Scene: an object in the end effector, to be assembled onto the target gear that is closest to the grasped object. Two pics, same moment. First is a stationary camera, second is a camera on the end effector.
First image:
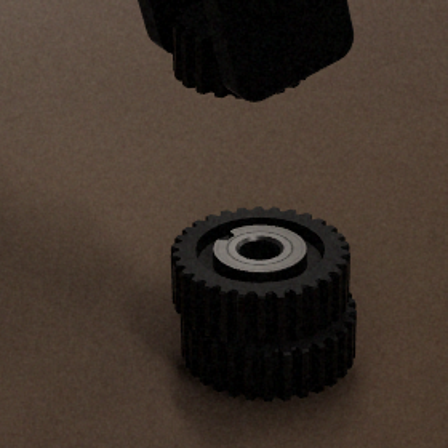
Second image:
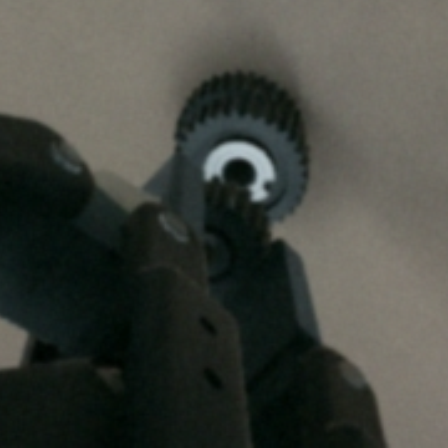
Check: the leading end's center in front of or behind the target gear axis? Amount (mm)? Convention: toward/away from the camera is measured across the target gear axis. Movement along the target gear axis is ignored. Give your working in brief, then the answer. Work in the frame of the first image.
The first image: leading end at (241, 70), target gear at (259, 248)
The second image: leading end at (213, 225), target gear at (239, 174)
Let g be the gap along the axis, d the offset away from the first image's camera, and s the offset to the right in the first image
s ≈ -2.8 mm
In the first image it looks 29.2 mm out along the axis: 0.86 g + 0.51 d = 29.2
In the second image it looks 10.6 mm out along the axis: 0.5 g + 0.77 d + 0.4 s = 10.6
Solving: g = 40.5 mm, d = -11.1 mm
Final answer: in front, 11.1 mm
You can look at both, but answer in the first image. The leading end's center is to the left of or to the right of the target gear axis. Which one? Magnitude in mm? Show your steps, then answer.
Leading end at (241, 70), target gear at (259, 248)
Gap along the axis ≈ 40.3 mm
Pushed straight on, it lands at (244, 278)
Its miss has a component of 15.7 px to the left
Scale that way ≈ 5.61 px/mm
Offset = 15.7 / 5.61 = 2.8 mm
Final answer: left, 2.8 mm
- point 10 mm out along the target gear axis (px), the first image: (259, 200)
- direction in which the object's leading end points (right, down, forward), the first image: [0.07, 0.87, 0.50]
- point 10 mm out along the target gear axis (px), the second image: (233, 195)
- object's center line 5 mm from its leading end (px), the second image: (209, 240)
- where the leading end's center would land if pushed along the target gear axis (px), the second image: (238, 131)
